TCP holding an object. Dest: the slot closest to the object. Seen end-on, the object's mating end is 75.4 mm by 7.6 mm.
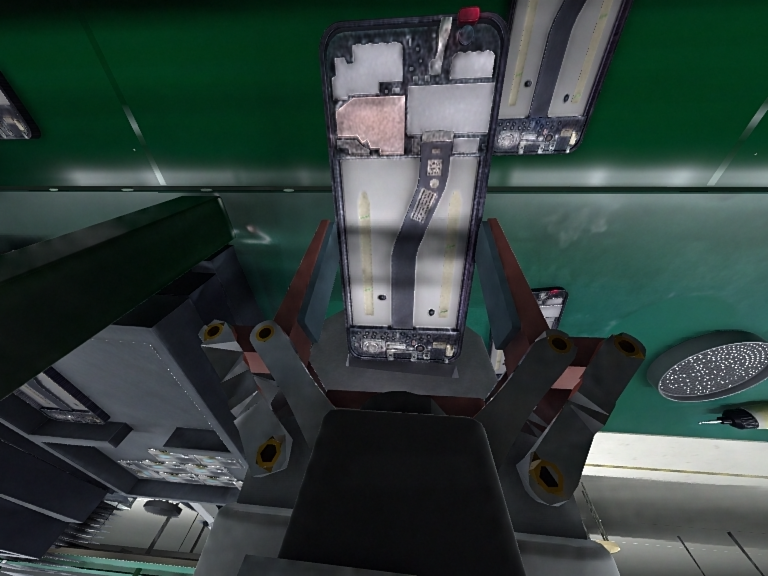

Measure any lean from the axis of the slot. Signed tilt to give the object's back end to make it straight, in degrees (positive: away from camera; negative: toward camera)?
-8°
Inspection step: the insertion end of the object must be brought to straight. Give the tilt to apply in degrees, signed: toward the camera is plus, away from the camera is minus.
-8°
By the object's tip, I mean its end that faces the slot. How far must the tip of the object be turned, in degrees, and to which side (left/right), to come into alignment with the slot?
7 degrees, left
